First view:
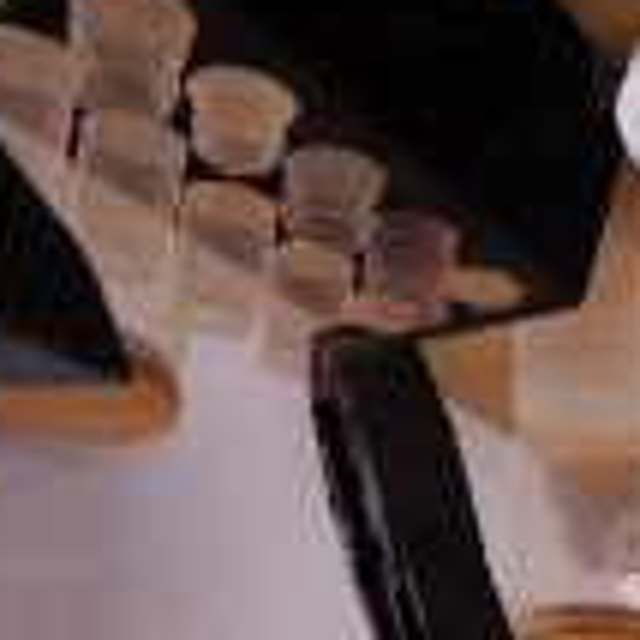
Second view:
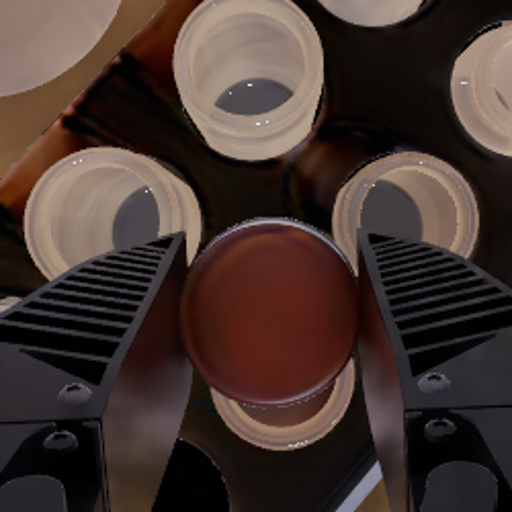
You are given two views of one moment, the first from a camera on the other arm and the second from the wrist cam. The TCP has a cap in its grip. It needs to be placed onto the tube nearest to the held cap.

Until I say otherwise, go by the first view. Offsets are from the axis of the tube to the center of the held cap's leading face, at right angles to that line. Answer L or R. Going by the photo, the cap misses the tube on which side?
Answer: L
